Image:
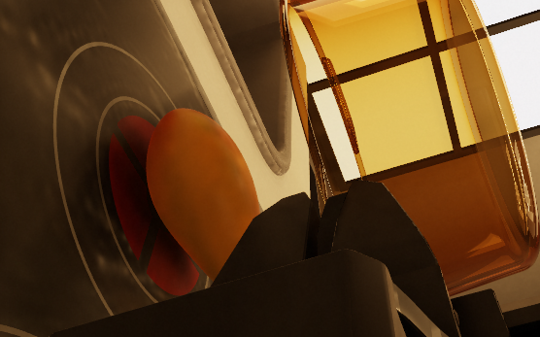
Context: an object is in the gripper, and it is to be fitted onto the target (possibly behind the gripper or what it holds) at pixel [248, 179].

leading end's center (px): [339, 158]
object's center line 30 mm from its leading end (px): [455, 122]
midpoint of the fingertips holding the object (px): [337, 230]
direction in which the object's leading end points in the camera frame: [-0.94, 0.29, 0.18]
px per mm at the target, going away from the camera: 1.0
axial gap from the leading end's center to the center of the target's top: 24.9 mm
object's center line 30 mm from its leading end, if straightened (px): [455, 124]
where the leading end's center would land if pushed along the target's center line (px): [248, 186]

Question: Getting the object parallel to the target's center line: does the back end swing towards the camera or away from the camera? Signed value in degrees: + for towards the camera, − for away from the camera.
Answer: -0.3

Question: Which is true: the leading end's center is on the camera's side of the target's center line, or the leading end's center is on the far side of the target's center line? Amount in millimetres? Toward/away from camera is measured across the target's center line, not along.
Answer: camera's side, 1.6 mm

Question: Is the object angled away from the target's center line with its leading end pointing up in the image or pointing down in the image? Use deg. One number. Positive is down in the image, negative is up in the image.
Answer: 1.0
